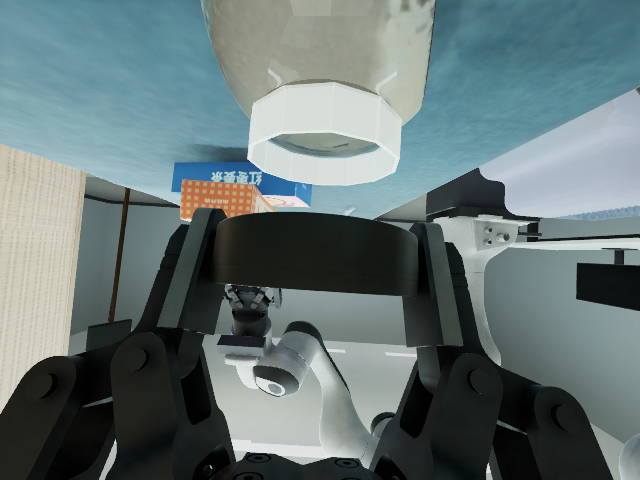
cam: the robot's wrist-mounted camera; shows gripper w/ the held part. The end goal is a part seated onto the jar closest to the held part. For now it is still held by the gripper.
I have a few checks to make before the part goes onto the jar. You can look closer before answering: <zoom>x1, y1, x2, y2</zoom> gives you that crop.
<zoom>70, 0, 450, 380</zoom>
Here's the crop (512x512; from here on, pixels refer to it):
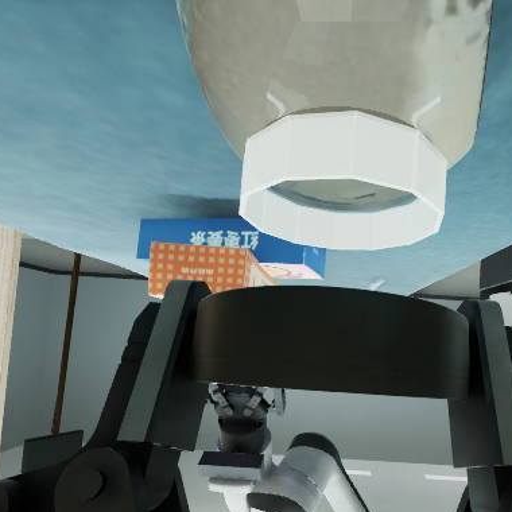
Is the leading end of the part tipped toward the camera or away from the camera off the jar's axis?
Away
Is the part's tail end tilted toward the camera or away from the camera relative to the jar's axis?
Toward
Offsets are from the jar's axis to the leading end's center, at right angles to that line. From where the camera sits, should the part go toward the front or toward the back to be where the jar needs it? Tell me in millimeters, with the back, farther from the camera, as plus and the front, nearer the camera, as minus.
+10.5 mm
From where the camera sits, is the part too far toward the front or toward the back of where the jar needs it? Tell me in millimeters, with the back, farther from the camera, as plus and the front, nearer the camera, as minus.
-10.5 mm
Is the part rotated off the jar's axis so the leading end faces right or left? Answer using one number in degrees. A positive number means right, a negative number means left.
0
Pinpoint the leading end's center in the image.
(333, 323)
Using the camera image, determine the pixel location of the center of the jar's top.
(340, 223)
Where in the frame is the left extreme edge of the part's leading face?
(207, 314)
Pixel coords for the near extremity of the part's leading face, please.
(335, 285)
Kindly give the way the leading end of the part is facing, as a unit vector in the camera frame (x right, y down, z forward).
[0.07, -0.98, 0.19]
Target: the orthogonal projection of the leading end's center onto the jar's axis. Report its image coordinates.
(334, 324)
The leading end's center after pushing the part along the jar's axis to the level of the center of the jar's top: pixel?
(340, 209)
